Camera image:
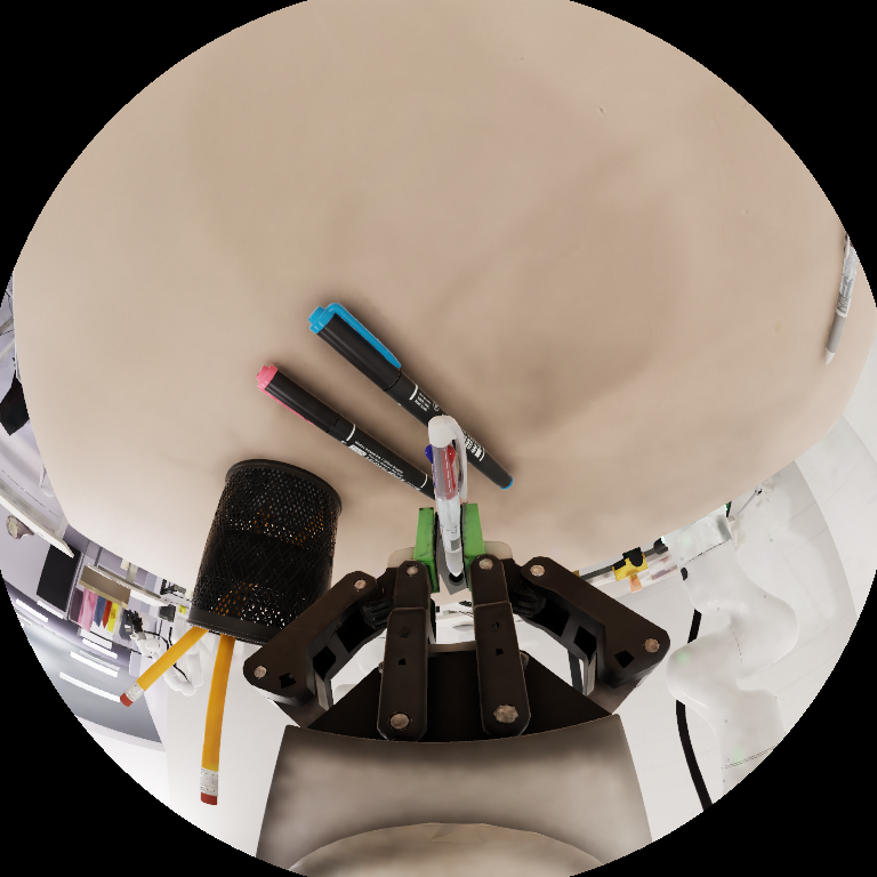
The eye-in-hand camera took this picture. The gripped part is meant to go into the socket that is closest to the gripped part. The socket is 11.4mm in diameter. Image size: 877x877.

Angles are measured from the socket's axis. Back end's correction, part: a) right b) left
a
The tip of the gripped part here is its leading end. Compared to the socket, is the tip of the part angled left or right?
Right.
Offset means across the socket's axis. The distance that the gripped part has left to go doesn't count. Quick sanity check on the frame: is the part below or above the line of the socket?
Above
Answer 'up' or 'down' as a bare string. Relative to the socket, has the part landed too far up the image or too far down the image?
up
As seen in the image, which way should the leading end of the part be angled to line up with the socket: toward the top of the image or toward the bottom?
top
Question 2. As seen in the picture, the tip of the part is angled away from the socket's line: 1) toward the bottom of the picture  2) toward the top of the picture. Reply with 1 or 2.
1
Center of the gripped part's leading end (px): (456, 574)
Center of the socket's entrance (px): (456, 578)
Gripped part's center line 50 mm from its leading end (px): (453, 544)
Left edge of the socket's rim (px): (448, 578)
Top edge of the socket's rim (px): (456, 570)
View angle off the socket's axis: 8°
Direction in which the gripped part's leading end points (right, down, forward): [0.09, 0.70, 0.71]
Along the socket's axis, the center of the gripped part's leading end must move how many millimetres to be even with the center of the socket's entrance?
Unclear when looking along the axis: roughly 0 to 22 mm. A side view would help.
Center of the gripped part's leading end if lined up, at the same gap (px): (456, 578)
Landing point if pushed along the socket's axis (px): (456, 573)
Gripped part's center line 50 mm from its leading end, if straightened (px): (457, 584)
